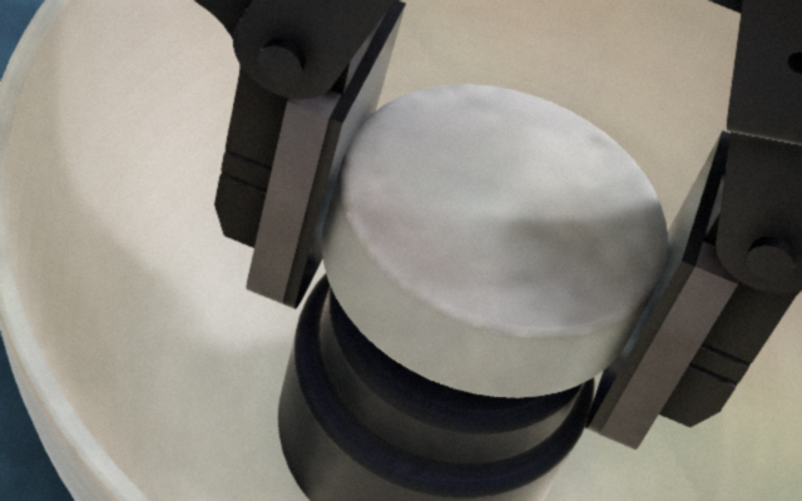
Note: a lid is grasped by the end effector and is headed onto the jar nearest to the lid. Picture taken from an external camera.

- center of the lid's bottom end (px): (480, 268)
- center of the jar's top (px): (468, 304)
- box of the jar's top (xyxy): [334, 194, 599, 424]
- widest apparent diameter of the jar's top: 272 px
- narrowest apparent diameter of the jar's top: 217 px
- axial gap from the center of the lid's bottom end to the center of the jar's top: 6 mm
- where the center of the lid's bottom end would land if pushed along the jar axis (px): (470, 293)
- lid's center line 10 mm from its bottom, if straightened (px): (499, 220)
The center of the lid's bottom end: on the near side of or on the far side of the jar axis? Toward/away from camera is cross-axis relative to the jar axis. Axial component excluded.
far side
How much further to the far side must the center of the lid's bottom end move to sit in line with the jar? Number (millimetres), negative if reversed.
-2
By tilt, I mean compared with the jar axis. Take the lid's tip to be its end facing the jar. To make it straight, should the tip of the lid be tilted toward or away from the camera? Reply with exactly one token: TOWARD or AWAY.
AWAY
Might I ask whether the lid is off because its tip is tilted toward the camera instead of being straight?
Yes
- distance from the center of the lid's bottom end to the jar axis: 2 mm
